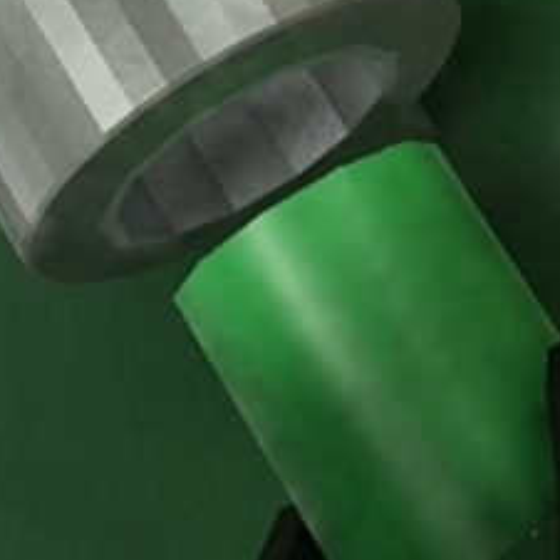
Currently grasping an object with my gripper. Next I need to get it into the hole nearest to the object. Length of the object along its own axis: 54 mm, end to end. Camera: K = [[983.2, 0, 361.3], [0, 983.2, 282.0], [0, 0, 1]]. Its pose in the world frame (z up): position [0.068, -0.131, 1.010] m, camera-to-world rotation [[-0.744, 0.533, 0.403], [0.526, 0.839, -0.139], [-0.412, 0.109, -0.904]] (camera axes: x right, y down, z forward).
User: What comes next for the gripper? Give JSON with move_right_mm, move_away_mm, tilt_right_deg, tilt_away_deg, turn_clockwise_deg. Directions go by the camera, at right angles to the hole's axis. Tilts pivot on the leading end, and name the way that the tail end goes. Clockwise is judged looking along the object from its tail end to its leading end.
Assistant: {"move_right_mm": -0.8, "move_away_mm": -4.6, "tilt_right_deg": 0, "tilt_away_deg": 0, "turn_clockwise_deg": 0}

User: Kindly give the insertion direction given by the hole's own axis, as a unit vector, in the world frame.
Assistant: [0.00, -1.00, 0.00]

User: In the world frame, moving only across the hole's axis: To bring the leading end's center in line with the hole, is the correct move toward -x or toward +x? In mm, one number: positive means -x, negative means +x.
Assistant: 1

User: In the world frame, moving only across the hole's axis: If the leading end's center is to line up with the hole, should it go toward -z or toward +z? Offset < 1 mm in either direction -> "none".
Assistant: +z

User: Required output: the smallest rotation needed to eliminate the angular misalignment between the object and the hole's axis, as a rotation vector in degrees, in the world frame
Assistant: [0, 0, 0]
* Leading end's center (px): (307, 227)
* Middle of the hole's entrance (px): (254, 153)
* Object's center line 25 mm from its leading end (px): (391, 363)
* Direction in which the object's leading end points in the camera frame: [-0.52, -0.84, 0.13]
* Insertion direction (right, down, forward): [-0.53, -0.84, 0.14]
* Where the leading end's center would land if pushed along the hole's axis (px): (264, 158)
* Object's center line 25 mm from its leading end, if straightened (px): (391, 362)
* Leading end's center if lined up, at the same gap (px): (299, 224)
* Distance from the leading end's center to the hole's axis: 5 mm
